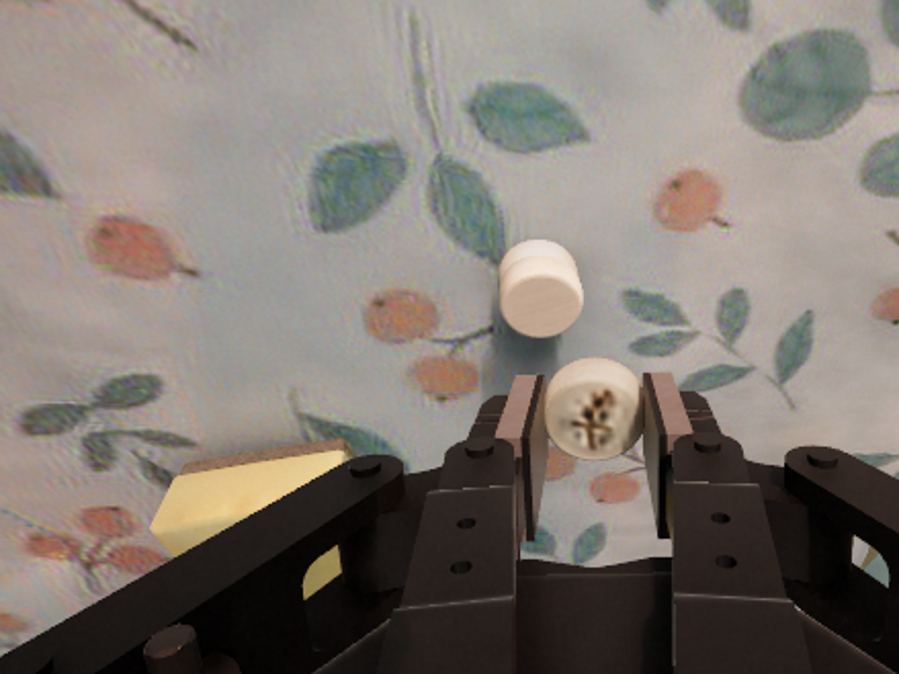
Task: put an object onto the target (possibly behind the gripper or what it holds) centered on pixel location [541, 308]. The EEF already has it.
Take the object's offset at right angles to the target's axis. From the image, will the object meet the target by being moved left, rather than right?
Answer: Yes
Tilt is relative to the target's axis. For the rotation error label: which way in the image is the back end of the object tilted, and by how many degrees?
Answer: Left, 5.0°
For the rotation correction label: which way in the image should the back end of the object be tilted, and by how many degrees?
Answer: Right, 5.0°
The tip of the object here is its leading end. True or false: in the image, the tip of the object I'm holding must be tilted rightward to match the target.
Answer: False
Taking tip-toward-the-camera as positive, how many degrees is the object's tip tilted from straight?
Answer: -12.3 degrees
